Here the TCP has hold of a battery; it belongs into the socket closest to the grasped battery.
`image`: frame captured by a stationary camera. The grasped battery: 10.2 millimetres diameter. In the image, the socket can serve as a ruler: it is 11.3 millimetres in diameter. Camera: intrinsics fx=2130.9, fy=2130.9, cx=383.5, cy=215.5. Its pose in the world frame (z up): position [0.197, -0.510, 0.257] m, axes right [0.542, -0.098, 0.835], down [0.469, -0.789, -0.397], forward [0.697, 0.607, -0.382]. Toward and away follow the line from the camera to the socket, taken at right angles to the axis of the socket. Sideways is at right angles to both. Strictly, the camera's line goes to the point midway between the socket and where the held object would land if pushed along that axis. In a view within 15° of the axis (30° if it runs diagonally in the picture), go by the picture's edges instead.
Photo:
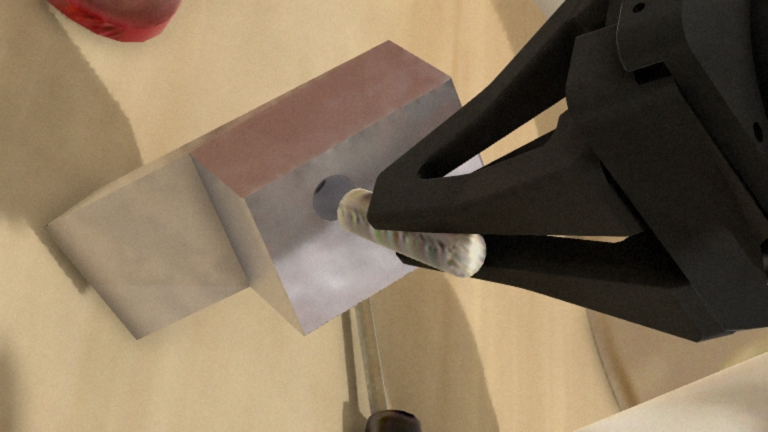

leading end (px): (352, 209)
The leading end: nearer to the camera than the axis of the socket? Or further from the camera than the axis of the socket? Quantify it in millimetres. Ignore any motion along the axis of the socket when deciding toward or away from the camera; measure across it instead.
3 mm nearer
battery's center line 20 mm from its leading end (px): (403, 229)
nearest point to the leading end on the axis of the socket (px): (361, 218)
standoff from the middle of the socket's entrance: 14 mm
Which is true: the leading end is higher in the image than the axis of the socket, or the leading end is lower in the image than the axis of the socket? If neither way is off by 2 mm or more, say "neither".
neither
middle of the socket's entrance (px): (334, 197)
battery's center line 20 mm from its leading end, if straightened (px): (391, 239)
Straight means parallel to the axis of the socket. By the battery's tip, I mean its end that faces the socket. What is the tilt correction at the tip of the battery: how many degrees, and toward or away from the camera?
2.7° away from the camera
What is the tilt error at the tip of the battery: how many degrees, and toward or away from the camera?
2.7° toward the camera
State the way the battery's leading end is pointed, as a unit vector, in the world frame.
[0.15, 0.71, -0.69]
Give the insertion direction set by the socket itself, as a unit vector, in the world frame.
[0.19, 0.81, -0.55]
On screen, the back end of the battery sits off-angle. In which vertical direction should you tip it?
Down
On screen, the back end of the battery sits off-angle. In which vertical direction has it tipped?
Up
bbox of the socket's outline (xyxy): [312, 174, 356, 221]
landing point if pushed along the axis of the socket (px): (326, 188)
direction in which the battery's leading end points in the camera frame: [-0.56, -0.22, 0.80]
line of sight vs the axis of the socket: 32.0°
